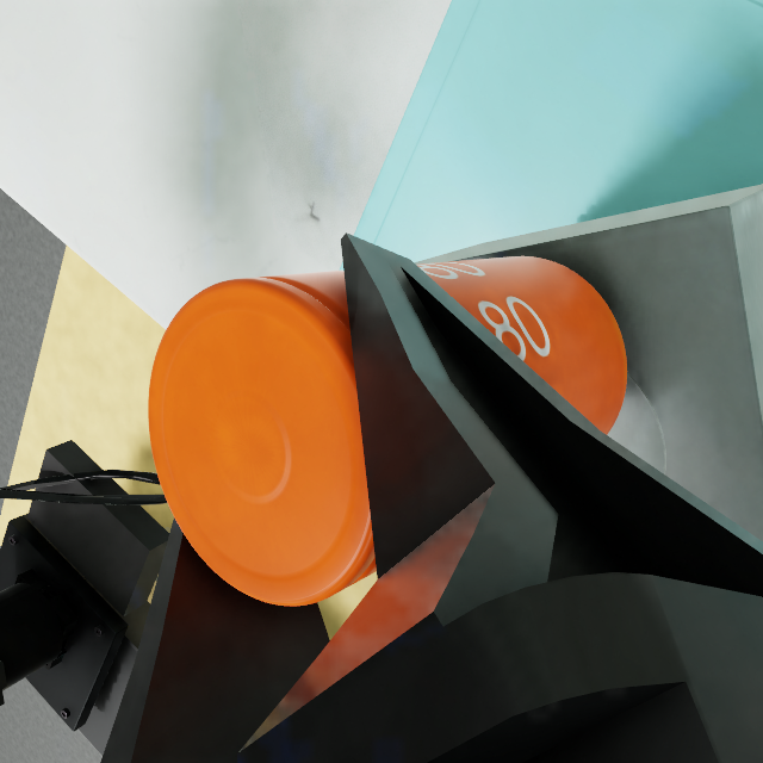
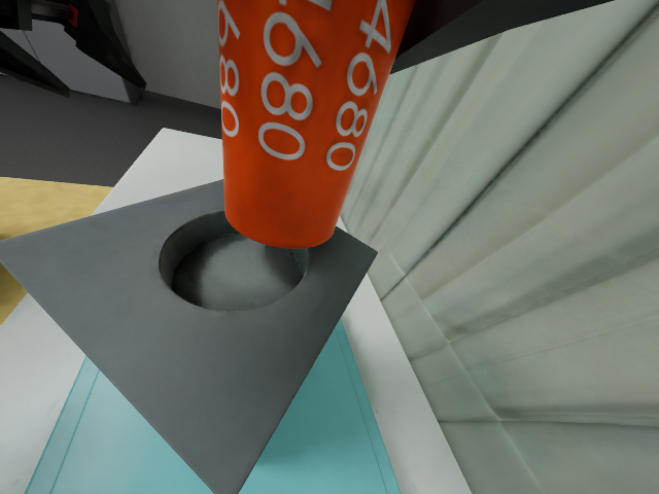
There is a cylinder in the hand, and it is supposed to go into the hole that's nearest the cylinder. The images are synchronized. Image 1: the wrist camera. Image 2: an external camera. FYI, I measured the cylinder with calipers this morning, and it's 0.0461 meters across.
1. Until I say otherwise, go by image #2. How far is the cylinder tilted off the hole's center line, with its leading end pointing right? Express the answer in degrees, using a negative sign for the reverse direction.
0

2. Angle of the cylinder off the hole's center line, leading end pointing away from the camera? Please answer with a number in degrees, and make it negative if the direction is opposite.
-8

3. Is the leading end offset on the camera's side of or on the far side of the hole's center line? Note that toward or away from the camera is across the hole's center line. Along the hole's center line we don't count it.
Far side
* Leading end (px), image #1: (523, 365)
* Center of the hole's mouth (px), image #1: (548, 446)
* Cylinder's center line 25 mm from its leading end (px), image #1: (461, 383)
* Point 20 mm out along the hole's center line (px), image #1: (513, 478)
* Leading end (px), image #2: (284, 216)
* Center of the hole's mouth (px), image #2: (244, 249)
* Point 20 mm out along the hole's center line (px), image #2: (244, 207)
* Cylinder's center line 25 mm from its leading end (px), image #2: (293, 158)
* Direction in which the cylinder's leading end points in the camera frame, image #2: [-0.28, 0.77, 0.57]
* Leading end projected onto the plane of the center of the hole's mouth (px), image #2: (281, 228)
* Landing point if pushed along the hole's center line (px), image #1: (536, 357)
